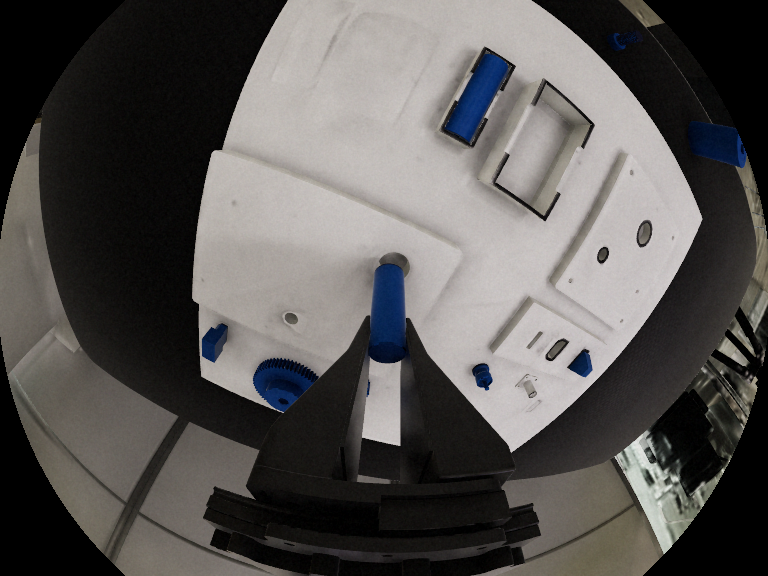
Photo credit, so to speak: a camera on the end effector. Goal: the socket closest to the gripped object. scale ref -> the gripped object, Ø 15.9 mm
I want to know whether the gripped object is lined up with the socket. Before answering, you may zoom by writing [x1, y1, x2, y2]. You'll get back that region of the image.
[310, 210, 470, 370]
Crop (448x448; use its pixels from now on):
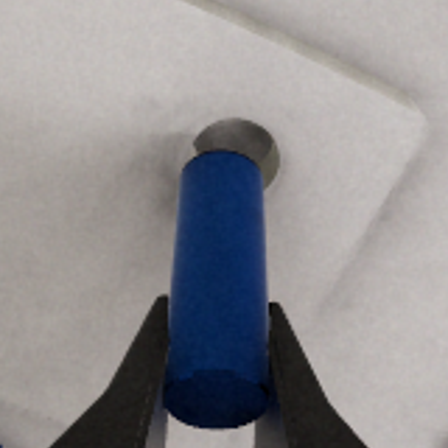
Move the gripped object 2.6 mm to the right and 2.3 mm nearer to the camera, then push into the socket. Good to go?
Not yet. Swing the gripped object's rear end 14° nearer to the camera, pivoting on its leading end. Then make that move, and push it straight in.
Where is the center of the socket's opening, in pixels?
[234, 160]
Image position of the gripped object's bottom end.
[221, 181]
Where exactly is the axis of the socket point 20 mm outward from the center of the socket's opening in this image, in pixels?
[236, 209]
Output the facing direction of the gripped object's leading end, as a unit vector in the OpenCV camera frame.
[0.03, -0.68, 0.73]
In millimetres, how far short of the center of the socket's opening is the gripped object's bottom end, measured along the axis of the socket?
4.2 mm
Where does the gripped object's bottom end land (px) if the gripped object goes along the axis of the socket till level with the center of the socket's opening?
[221, 171]
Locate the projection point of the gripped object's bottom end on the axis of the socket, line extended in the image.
[234, 170]
